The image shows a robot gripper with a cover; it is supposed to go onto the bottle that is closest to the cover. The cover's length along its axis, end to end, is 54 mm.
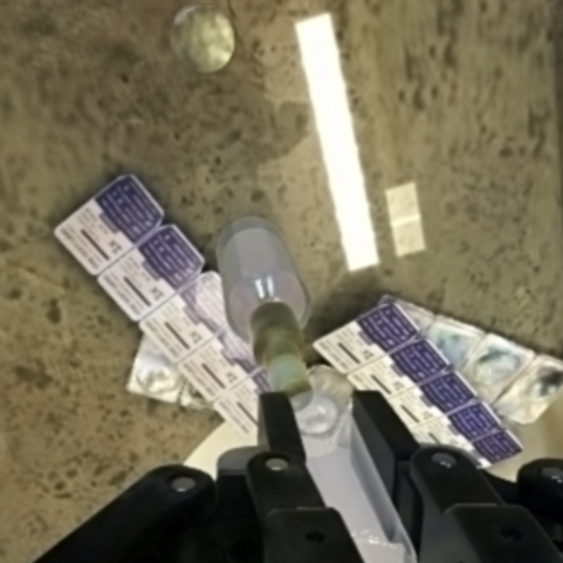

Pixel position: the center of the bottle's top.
(293, 397)
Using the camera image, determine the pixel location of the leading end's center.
(313, 424)
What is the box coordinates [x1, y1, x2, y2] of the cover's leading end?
[274, 390, 351, 457]
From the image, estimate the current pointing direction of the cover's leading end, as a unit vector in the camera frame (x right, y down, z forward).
[-0.04, -0.35, 0.94]
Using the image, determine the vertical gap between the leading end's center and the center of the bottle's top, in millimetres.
17.4 mm
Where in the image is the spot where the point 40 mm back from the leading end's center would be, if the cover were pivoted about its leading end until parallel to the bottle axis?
(347, 535)
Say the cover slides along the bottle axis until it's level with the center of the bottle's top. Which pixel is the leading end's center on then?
(302, 389)
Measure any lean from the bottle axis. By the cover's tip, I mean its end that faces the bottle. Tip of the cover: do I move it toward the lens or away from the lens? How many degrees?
Toward the lens, 5°
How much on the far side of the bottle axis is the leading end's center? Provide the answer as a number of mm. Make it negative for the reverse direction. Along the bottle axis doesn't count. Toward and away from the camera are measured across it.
-2.0
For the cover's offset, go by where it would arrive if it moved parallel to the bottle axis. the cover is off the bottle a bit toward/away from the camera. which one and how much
toward, 2.0 mm
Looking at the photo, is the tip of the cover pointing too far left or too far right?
It's pointing too far left.
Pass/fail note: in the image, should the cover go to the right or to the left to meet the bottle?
To the left
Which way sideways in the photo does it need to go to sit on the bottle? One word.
left
